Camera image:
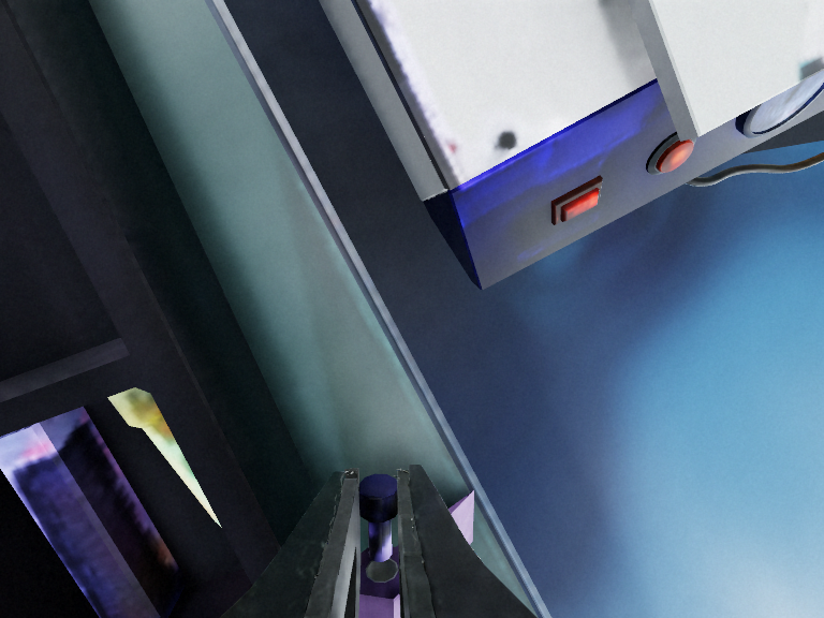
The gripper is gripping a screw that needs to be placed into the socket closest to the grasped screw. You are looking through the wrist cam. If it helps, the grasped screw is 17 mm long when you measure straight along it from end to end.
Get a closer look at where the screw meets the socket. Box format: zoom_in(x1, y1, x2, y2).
zoom_in(300, 468, 450, 618)
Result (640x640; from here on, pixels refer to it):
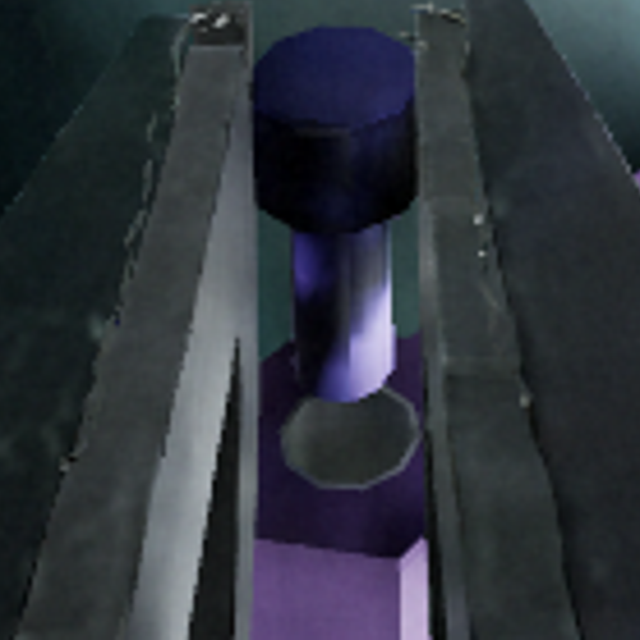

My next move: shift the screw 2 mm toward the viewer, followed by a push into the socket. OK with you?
Yes. It's already straight, so go ahead.
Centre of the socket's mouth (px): (350, 433)
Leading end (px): (343, 372)
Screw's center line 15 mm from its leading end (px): (335, 108)
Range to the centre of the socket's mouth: 11.0 cm
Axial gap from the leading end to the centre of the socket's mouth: 2 mm
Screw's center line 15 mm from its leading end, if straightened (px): (337, 106)
